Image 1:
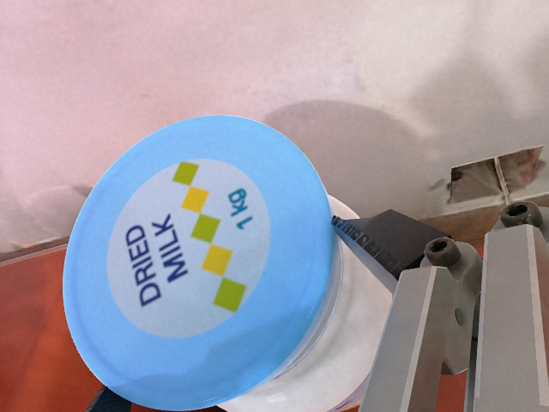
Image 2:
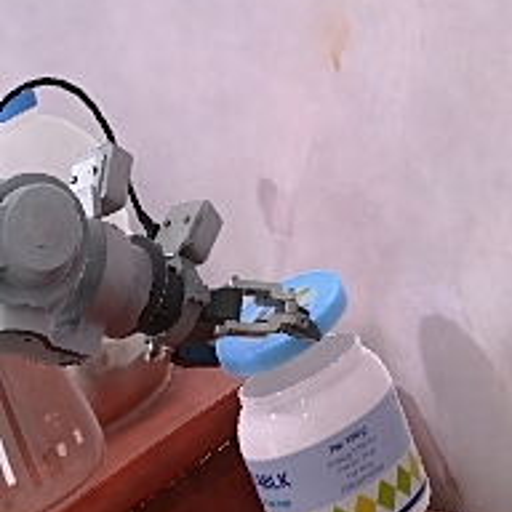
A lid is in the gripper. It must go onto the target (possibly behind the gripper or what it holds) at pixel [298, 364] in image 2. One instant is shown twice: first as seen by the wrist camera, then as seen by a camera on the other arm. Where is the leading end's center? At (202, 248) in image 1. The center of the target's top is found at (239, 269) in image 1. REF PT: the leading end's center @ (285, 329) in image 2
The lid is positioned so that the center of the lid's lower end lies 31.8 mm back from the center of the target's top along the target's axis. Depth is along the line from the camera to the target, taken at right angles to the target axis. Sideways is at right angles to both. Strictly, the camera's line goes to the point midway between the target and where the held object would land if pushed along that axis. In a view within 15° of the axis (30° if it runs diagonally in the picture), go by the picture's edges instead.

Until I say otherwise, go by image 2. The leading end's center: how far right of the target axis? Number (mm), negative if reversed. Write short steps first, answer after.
Leading end at (285, 329), target at (298, 364)
Gap along the axis ≈ 31.8 mm
Pushed straight on, it lands at (297, 364)
Its miss has a component of 0.7 px left
Scale that way ≈ 1.21 px/mm
Offset = 0.7 / 1.21 = 0.6 mm
=> -0.6
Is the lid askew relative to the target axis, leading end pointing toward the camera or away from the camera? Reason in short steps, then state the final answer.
If it were straight, the lid would be seen about 77° from end-on
It's seen about 67° from end-on
Its rear end leans 77 - 67 = 10° toward the camera, so its leading end points away from the camera
=> away
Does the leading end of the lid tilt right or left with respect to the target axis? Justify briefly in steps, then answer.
Leading end at (285, 329)
10 mm back along its center line: (280, 319)
If it were straight, that would be at (281, 318)
The difference has a component of 1.0 px left
At about 1.23 px/mm, that's 1.0 / 1.23 = 0.8 mm
Its rear end leans asin(0.8 / 10) = 5° that way, so its leading end points right
=> right
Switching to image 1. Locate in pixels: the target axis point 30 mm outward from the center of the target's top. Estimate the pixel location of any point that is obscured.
(206, 249)
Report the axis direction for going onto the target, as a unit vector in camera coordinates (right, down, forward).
[0.40, 0.45, 0.80]
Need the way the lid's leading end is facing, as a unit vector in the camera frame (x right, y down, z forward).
[0.28, 0.34, 0.90]
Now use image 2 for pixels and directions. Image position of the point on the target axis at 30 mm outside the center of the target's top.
(286, 331)
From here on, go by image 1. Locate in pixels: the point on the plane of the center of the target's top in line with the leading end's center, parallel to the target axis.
(238, 269)
